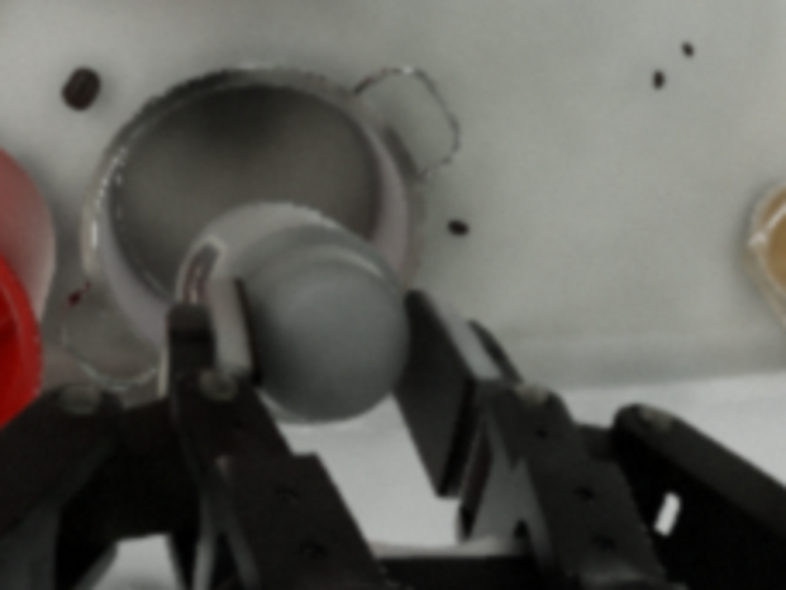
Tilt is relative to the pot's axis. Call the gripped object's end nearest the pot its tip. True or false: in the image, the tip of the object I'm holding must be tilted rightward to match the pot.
True

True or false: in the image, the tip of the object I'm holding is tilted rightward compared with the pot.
False

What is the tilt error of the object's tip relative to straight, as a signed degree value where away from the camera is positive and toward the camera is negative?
+17°

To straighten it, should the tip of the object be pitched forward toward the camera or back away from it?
The tip should be pitched forward toward the camera.
